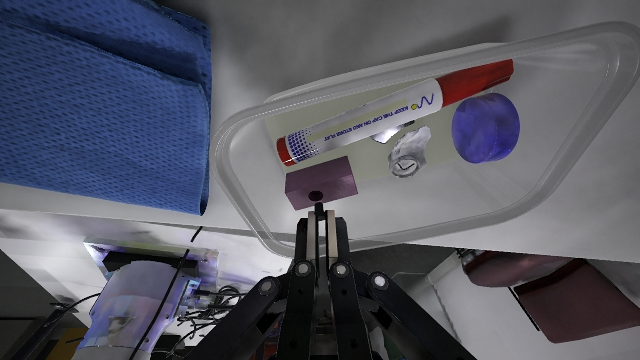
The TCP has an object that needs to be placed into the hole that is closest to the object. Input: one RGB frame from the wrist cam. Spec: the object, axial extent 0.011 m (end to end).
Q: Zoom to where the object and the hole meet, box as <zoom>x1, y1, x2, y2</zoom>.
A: <zoom>290, 160, 390, 260</zoom>
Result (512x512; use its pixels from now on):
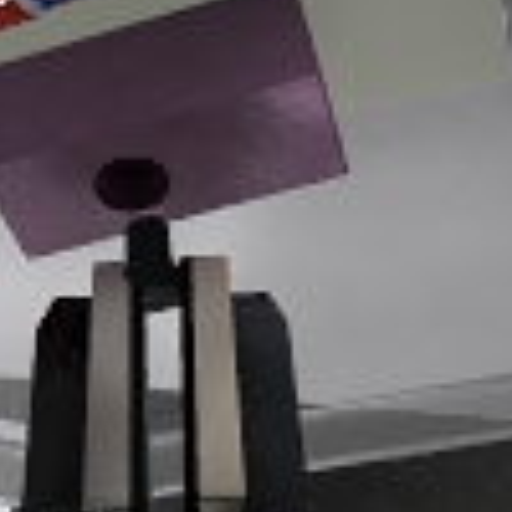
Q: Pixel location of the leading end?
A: [146, 222]
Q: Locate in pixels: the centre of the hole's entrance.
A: [131, 185]
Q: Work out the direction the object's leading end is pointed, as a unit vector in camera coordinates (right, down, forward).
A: [-0.07, -0.84, 0.54]
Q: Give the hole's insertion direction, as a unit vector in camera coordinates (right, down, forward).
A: [-0.07, -0.65, 0.76]
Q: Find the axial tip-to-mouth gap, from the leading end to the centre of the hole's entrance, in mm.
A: 7
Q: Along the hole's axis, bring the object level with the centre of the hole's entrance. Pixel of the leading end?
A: [142, 183]
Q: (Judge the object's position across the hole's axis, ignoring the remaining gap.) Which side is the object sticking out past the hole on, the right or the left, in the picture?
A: right
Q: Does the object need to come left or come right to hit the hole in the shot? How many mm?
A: Left, 2 mm
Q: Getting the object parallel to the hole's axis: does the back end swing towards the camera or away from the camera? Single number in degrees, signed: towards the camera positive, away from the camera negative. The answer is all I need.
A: 17
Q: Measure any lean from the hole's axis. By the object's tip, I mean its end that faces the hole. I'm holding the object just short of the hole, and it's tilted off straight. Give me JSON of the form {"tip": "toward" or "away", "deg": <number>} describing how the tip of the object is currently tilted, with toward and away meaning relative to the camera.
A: {"tip": "toward", "deg": 17}
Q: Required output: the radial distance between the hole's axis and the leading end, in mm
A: 2
